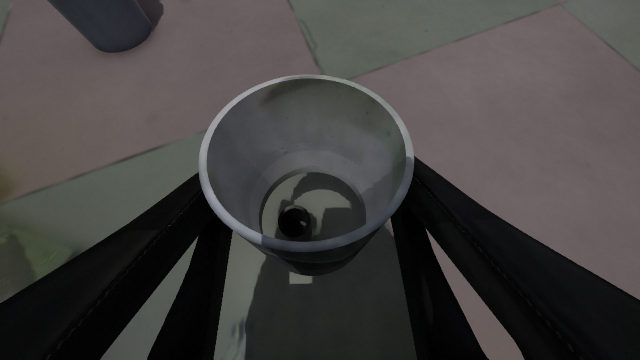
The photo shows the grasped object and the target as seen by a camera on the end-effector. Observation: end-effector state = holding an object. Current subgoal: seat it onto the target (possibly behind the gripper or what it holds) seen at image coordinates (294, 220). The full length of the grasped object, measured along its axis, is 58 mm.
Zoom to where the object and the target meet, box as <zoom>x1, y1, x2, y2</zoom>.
<zoom>200, 110, 400, 310</zoom>
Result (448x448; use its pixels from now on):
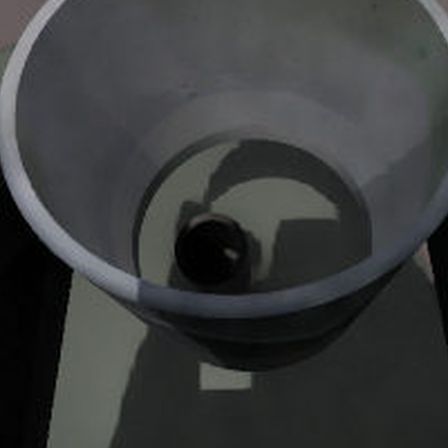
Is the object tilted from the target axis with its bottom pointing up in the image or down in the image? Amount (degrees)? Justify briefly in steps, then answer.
Bottom at (253, 238)
50 mm back along its center line: (242, 112)
If it were straight, that would be at (244, 149)
The difference has a component of 38.5 px up in the image
At about 7.17 px/mm, that's 38.5 / 7.17 = 5.4 mm
Its top leans asin(5.4 / 50) = 6° that way, so its bottom points down in the image
=> Down, 6°
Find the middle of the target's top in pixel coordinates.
(210, 247)
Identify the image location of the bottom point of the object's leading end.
(251, 372)
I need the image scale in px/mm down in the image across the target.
4.1
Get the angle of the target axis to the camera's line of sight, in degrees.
13°
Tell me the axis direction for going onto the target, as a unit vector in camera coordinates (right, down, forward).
[-0.01, 0.37, 0.93]
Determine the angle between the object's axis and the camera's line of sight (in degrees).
19°
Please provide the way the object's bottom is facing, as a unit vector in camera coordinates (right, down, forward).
[0.00, 0.47, 0.88]
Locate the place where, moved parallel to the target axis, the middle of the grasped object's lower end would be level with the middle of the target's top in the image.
(254, 250)
